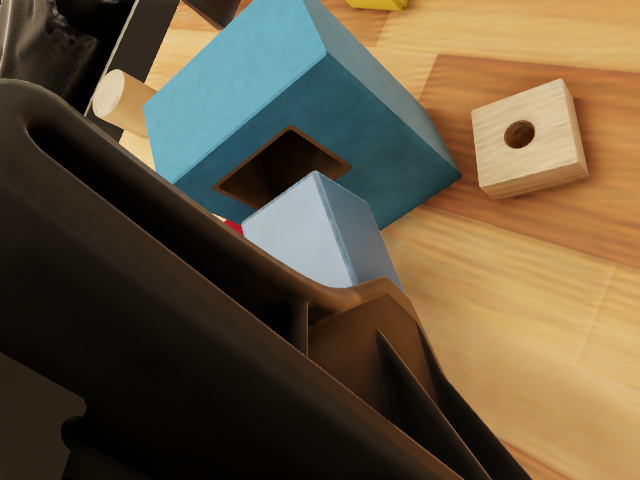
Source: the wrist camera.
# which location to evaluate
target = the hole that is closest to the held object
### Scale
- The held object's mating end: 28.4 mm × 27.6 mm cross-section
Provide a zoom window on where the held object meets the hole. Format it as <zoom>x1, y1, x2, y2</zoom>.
<zoom>180, 80, 470, 370</zoom>
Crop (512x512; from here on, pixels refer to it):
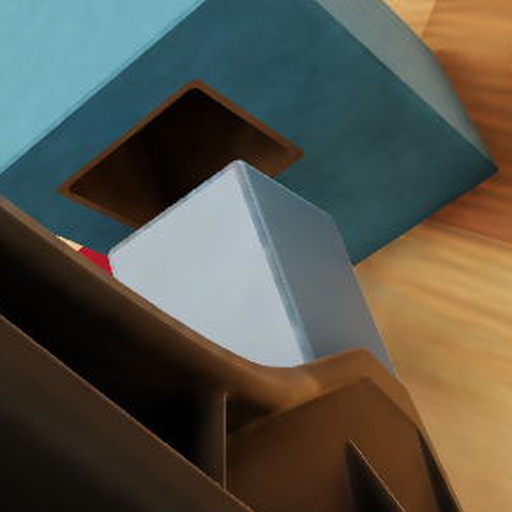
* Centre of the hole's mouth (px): [184, 171]
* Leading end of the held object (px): [221, 231]
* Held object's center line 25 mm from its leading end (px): [266, 363]
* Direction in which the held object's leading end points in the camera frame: [-0.28, -0.82, 0.49]
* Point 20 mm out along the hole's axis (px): [218, 267]
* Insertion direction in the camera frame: [-0.30, -0.81, 0.50]
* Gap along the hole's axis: 12.5 mm
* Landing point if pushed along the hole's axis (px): [200, 173]
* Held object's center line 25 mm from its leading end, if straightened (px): [269, 361]
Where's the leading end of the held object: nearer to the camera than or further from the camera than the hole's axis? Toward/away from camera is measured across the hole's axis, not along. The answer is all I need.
Further
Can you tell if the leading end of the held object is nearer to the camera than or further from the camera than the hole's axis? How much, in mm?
Further, 2.0 mm
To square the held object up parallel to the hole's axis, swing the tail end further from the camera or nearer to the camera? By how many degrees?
Nearer, 1°
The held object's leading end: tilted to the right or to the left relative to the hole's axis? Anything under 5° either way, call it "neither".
neither
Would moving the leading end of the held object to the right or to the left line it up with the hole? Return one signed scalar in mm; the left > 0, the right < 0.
2.4
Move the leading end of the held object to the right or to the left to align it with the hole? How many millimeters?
Left, 2.4 mm
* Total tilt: 1°
